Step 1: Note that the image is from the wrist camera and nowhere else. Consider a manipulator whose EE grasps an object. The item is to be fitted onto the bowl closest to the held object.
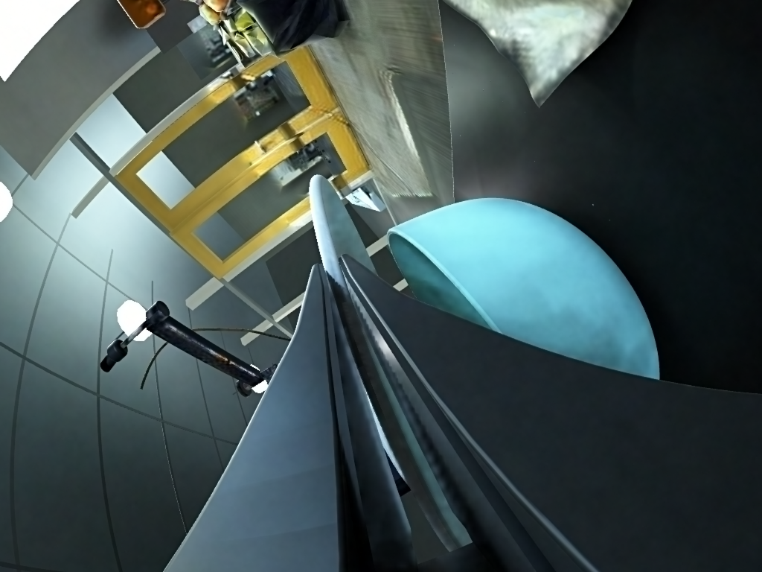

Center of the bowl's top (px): (483, 375)
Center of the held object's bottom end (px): (405, 363)
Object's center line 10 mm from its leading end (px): (386, 370)
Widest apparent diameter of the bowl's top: 345 px
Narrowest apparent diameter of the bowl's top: 49 px
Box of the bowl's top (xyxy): [386, 230, 593, 510]
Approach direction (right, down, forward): [0.82, -0.57, 0.02]
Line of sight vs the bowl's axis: 83.6 degrees
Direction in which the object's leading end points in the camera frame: [0.92, -0.38, -0.05]
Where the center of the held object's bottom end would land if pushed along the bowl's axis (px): (452, 329)

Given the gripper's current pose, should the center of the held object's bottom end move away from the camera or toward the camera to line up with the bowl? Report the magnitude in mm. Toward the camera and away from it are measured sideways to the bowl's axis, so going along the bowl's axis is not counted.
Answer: Hard to tell from this view: probably between 3 mm toward and 13 mm away. A closer look or another angle would help.

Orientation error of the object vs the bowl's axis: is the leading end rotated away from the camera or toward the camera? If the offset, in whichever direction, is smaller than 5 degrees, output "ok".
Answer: ok

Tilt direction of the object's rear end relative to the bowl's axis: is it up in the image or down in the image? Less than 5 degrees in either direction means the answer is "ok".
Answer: Up

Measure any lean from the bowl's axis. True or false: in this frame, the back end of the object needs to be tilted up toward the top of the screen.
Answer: False
